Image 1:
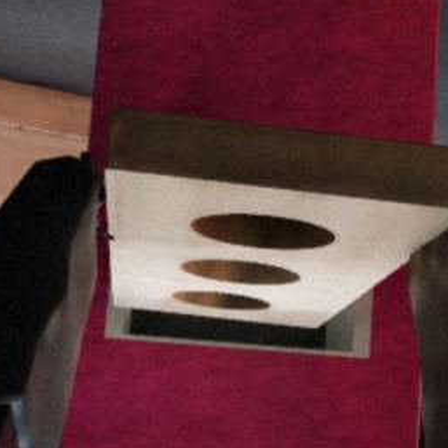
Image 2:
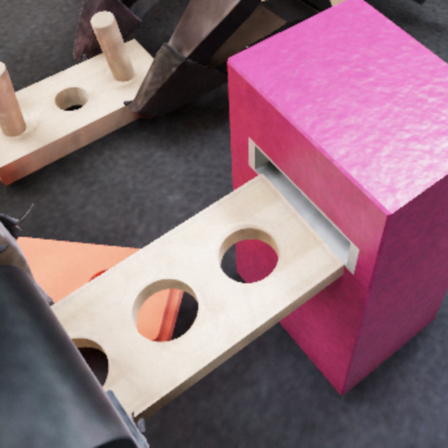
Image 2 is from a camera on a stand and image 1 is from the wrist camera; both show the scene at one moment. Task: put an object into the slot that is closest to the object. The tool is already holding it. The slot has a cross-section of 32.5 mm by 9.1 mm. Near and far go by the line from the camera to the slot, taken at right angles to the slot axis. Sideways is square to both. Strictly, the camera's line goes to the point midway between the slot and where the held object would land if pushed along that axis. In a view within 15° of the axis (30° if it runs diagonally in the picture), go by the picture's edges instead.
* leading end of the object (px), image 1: [216, 299]
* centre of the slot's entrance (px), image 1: [239, 311]
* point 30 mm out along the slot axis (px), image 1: [258, 294]
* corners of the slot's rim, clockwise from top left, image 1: [128, 270], [355, 288], [352, 352], [122, 334]
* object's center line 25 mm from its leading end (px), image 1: [234, 266]
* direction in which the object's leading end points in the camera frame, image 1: [-0.07, 0.22, 0.97]
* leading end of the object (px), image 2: [302, 221]
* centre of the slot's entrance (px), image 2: [299, 203]
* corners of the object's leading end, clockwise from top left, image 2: [263, 172], [344, 264], [343, 274], [264, 184]
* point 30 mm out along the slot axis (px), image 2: [183, 278]
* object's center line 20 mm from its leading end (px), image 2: [225, 273]
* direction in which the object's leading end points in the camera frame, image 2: [0.79, -0.49, 0.36]
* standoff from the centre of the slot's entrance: 2 mm
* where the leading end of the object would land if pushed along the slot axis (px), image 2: [309, 217]
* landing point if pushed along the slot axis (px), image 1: [216, 300]
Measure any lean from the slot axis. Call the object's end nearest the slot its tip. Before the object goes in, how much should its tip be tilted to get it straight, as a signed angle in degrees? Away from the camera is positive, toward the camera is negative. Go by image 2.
+5°
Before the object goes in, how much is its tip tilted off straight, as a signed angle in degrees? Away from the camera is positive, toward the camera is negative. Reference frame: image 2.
-5°
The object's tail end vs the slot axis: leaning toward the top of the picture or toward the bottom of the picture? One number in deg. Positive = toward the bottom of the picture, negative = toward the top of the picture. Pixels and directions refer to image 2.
1
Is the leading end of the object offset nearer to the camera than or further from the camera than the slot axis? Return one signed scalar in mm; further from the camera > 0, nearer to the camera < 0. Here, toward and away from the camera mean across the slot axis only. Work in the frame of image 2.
0
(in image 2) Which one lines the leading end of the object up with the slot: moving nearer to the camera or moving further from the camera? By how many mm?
0 mm
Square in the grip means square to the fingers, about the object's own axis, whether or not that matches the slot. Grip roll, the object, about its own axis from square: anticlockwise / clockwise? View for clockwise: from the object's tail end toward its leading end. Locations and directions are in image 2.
clockwise
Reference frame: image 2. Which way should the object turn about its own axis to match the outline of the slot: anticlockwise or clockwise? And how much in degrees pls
2° anticlockwise
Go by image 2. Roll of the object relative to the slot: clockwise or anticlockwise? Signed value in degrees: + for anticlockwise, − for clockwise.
-2
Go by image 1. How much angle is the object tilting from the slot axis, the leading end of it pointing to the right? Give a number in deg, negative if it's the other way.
-2
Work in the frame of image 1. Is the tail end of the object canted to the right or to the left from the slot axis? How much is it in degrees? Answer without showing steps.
2° right
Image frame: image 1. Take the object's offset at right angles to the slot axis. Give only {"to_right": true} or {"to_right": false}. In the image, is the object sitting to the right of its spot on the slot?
{"to_right": false}
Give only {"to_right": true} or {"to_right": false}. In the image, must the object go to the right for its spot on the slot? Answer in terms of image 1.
{"to_right": true}
